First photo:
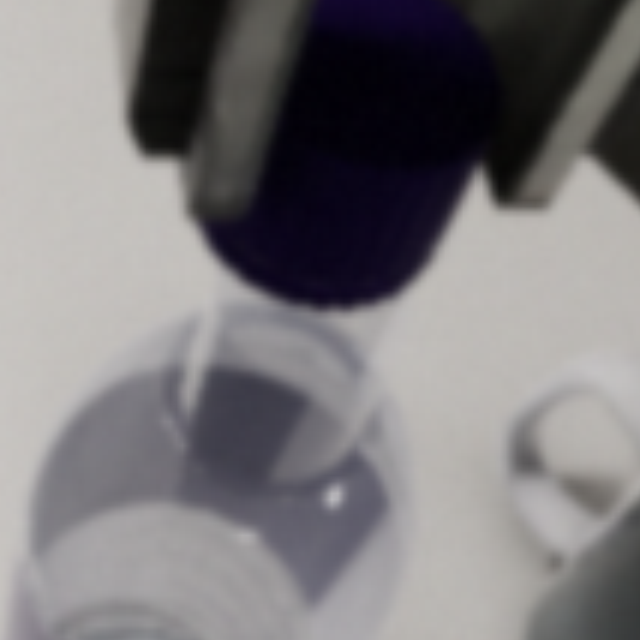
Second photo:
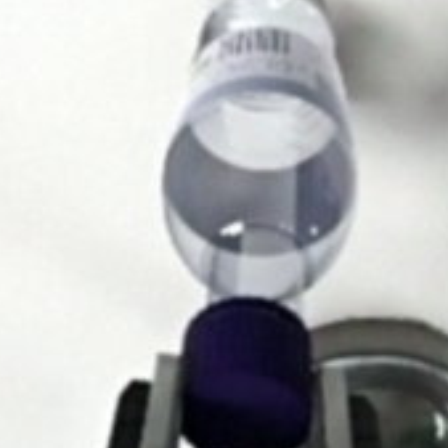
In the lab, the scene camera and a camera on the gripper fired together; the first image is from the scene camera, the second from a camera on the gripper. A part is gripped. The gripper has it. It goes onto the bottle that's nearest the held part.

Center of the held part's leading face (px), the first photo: (313,208)
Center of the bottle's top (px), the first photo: (275,392)
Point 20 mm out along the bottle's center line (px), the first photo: (308,313)
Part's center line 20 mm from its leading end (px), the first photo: (358,92)
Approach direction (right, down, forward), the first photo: [-0.22, 0.56, 0.80]
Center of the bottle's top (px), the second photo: (256,269)
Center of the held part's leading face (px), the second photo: (247,343)
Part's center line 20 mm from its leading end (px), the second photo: (244,406)
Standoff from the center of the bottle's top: 34.4 mm
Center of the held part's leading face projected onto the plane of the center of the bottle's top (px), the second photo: (251,253)
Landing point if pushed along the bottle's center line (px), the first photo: (255,357)
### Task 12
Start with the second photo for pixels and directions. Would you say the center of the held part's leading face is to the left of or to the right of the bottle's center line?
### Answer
Left
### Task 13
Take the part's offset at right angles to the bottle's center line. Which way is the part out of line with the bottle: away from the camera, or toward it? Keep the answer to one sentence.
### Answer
It is out of line toward the camera.
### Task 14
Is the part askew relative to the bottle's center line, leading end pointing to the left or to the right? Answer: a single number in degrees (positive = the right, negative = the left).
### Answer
-1
